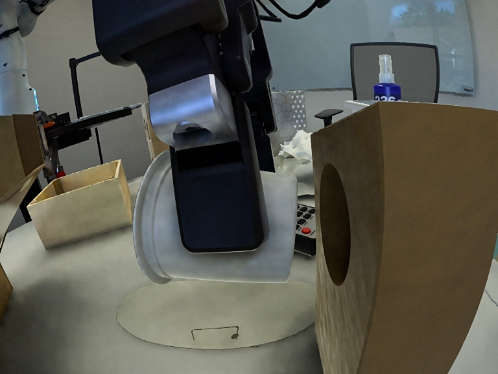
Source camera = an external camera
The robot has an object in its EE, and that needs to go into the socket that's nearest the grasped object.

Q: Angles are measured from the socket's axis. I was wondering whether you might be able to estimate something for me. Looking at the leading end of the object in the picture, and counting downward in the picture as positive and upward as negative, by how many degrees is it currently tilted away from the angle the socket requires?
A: +9°
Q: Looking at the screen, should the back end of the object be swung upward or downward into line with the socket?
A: downward
